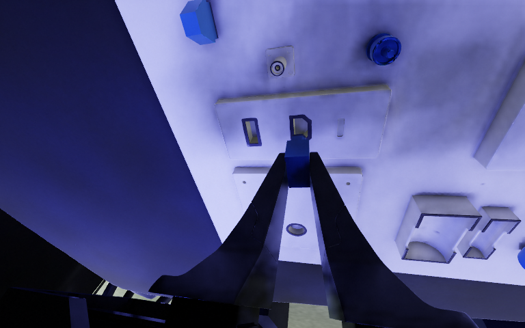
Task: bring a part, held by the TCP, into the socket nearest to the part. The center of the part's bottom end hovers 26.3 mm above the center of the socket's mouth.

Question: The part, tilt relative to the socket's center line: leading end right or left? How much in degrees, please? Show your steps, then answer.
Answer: Leading end at (299, 145)
20 mm back along its center line: (298, 165)
If it were straight, that would be at (298, 164)
The difference has a component of 0.5 px right
At about 1.87 px/mm, that's 0.5 / 1.87 = 0.3 mm
Its rear end leans asin(0.3 / 20) = 1° that way, so its leading end points left
Answer: 1° left
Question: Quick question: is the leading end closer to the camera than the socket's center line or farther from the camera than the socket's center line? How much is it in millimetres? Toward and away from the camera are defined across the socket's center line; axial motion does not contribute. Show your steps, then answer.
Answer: Leading end at (299, 145), socket at (300, 130)
Gap along the axis ≈ 26.3 mm
Pushed straight in, it lands at (301, 126)
Its miss has a component of 3.6 px closer to the camera
Scale that way ≈ 1.26 px/mm
Offset = 3.6 / 1.26 = 2.9 mm
Answer: 2.9 mm closer
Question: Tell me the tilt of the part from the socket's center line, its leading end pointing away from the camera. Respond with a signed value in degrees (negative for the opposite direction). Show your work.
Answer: Leading end at (299, 145)
20 mm back along its center line: (298, 165)
If it were straight, that would be at (298, 164)
The difference has a component of 0.3 px farther from the camera
At about 1.48 px/mm, that's 0.3 / 1.48 = 0.2 mm
Its rear end leans asin(0.2 / 20) = 1° that way, so its leading end points closer to the camera
Answer: -1
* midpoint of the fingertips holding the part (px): (296, 157)
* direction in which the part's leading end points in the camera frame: [0.17, -0.60, 0.78]
